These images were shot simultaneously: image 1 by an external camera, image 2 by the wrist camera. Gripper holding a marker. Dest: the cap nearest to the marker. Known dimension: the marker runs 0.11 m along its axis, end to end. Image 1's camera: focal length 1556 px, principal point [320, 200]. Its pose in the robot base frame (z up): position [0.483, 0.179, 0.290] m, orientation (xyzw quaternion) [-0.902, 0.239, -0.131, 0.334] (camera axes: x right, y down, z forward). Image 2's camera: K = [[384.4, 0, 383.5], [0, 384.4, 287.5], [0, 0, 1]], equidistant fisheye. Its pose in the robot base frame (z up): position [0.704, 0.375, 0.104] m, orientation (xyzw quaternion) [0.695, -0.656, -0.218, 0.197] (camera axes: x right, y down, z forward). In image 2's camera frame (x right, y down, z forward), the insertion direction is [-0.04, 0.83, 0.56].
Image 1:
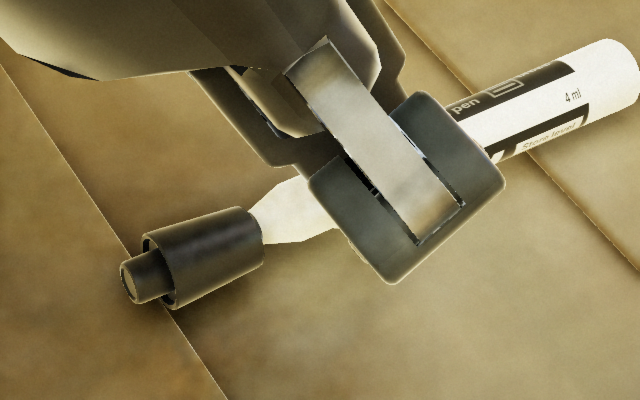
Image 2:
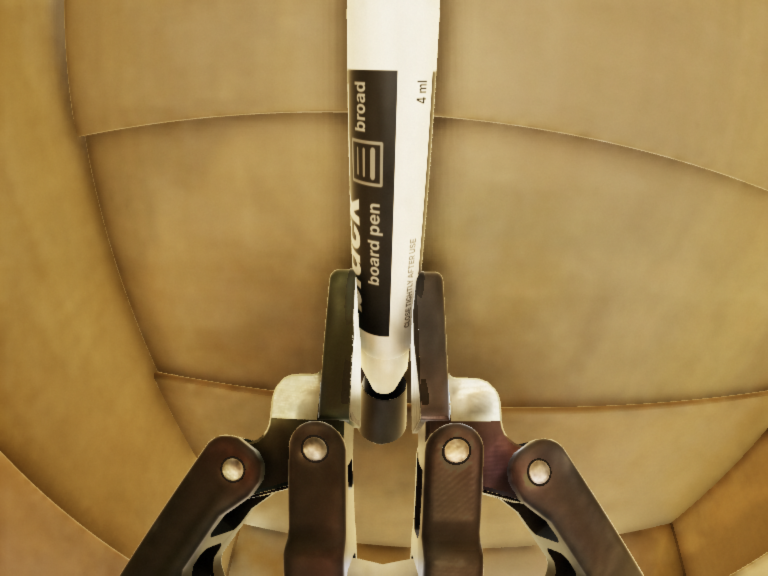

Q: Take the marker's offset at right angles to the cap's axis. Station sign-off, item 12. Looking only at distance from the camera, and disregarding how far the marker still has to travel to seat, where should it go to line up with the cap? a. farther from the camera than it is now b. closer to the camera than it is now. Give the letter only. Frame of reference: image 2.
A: a

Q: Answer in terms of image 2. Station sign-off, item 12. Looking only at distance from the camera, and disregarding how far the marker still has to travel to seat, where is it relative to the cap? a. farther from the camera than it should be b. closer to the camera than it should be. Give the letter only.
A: b

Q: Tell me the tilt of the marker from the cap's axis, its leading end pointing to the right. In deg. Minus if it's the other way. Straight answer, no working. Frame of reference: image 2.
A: 1

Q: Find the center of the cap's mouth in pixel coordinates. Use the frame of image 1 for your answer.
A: [247, 236]

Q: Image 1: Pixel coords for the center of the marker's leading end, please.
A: [253, 228]

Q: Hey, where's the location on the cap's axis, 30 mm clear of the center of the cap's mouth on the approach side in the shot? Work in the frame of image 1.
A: [357, 192]

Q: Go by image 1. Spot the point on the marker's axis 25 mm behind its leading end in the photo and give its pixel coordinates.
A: [344, 189]

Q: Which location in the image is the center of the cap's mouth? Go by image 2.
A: [384, 383]

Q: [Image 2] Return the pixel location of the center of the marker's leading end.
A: [383, 384]

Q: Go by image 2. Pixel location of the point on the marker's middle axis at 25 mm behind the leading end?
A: [385, 325]

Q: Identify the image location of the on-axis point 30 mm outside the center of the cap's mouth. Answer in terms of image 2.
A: [388, 312]

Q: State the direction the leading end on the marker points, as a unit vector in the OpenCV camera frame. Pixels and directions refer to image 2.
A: [-0.02, 0.83, 0.56]

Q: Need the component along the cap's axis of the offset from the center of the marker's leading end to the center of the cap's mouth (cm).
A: 0.17

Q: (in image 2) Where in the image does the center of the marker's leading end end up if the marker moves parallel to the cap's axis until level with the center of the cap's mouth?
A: [383, 388]

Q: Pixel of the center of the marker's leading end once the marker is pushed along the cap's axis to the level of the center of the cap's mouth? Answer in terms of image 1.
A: [247, 230]
